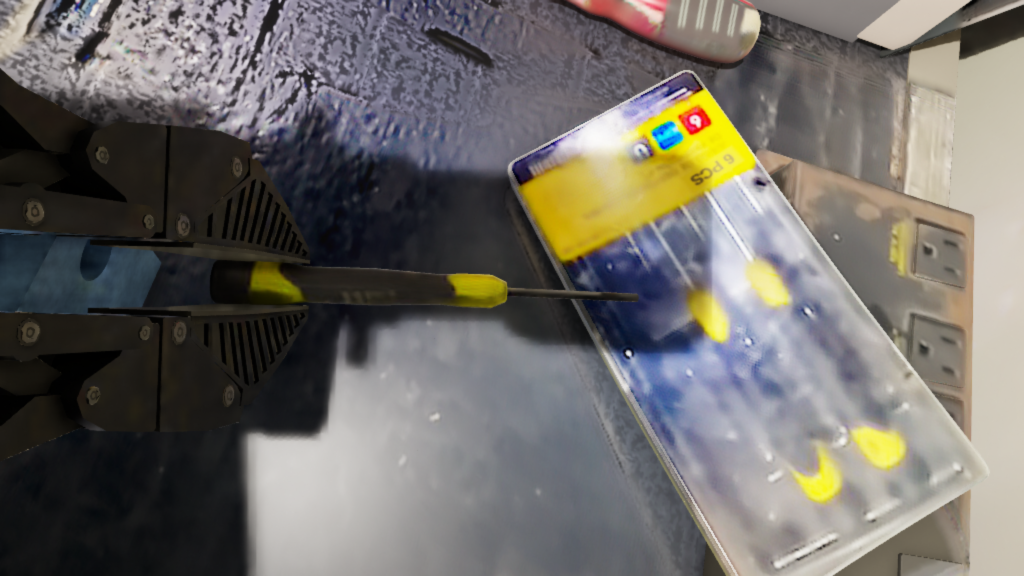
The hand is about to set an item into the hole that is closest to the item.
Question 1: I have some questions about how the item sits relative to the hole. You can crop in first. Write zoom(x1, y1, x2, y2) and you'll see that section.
zoom(0, 110, 450, 560)
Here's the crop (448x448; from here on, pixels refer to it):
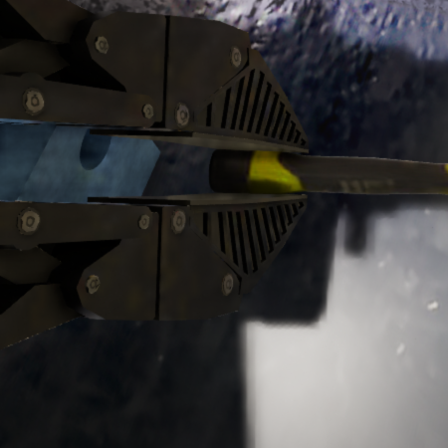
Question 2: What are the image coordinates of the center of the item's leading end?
(215, 170)
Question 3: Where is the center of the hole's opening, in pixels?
(96, 143)
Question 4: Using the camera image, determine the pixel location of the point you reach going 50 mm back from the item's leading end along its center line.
(372, 176)
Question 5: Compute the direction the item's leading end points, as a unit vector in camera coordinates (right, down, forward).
[-0.99, -0.04, -0.16]
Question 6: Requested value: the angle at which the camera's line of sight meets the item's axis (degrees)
73°
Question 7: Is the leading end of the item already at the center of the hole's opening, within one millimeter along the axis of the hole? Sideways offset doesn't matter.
no
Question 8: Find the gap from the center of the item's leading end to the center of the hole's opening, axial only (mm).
36 mm
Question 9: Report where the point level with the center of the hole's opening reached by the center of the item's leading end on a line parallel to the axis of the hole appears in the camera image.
(96, 141)
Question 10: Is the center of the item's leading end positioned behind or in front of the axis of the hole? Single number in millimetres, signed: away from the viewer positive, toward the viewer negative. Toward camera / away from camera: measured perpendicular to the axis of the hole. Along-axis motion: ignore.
0
